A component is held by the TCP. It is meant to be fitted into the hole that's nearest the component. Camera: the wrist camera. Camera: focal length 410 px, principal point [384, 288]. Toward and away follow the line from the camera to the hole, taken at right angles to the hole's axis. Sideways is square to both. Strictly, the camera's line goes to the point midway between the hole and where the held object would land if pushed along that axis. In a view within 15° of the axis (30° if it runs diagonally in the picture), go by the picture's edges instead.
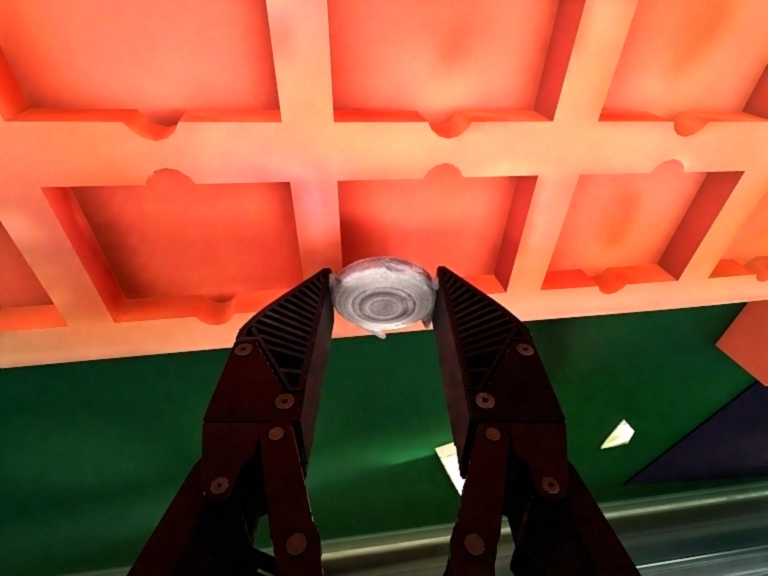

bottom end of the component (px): [383, 287]
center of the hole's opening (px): [433, 243]
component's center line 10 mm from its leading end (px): [383, 307]
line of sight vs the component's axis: 52.2 deg
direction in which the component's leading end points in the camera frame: [0.00, -0.79, 0.61]
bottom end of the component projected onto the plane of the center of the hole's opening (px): [378, 268]
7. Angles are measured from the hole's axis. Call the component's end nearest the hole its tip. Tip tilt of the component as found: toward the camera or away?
As found, the tip is tilted 11.2° toward the camera.
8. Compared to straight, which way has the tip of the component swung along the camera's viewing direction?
Toward the camera
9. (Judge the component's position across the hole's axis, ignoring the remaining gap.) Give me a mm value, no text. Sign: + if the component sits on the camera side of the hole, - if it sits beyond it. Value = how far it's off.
-1
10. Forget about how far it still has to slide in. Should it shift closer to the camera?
Yes
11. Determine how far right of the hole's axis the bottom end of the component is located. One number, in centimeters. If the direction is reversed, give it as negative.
-2.6
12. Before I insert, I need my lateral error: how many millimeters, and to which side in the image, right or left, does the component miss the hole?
26 mm, left
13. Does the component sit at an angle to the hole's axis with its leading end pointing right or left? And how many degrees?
14.0 deg right
